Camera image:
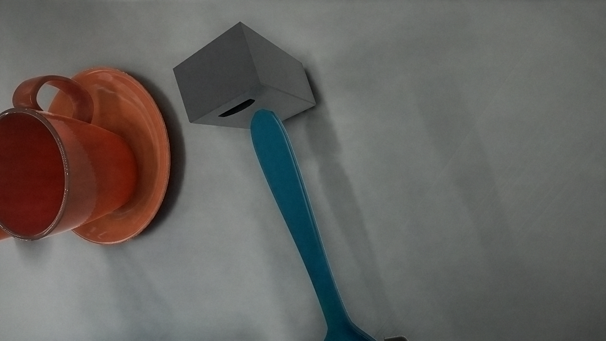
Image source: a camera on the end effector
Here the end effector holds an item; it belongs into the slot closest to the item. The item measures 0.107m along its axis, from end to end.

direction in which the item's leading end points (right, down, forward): [-0.37, -0.93, 0.04]
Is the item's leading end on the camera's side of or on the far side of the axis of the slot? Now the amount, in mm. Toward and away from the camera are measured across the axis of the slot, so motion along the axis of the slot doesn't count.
camera's side, 4 mm
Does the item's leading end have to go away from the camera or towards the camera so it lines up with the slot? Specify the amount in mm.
away, 4 mm
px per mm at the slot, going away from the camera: 1.0
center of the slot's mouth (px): (238, 108)
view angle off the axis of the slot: 70.7°
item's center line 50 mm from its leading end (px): (316, 253)
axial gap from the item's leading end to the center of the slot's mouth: 4 mm
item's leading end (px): (259, 111)
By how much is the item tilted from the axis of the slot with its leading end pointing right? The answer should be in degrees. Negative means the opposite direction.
-3.4
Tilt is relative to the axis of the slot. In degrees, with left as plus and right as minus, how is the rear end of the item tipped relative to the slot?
-3.4°
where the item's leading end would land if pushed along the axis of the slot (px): (255, 99)
